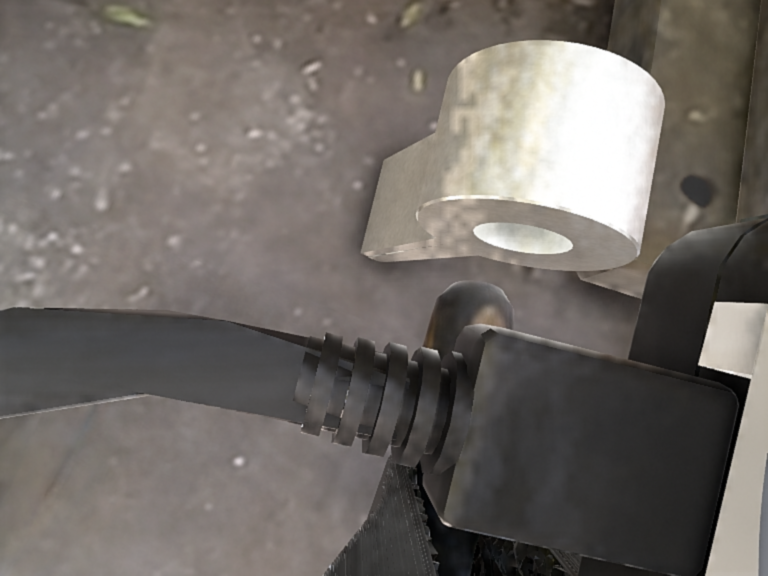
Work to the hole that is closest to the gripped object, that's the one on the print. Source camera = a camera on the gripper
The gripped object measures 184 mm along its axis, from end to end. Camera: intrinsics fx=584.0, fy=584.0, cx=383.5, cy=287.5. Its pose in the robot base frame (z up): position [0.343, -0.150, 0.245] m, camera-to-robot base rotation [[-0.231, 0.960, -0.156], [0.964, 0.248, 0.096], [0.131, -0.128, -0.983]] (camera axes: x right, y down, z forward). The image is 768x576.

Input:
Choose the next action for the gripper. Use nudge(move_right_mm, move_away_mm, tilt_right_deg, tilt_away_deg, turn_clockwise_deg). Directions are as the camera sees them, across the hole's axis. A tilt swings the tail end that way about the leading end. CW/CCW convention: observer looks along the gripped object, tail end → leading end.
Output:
nudge(8.9, -3.9, -3, 14, 0)
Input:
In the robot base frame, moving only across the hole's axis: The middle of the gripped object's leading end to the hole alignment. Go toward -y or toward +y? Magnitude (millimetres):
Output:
7 mm +y
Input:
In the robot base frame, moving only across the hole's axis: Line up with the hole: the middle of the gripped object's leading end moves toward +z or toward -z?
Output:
+z
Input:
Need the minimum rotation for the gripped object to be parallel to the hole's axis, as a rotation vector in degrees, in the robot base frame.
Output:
[0, 14, 1]
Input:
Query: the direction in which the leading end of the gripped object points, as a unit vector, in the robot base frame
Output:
[-0.97, 0.02, -0.24]
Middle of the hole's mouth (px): (522, 239)
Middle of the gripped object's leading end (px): (477, 288)
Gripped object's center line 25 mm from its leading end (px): (463, 375)
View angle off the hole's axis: 74 degrees
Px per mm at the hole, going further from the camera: 1.1
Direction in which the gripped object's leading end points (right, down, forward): [0.21, -0.90, 0.39]
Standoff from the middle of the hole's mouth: 15 mm
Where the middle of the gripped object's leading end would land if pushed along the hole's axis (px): (488, 237)
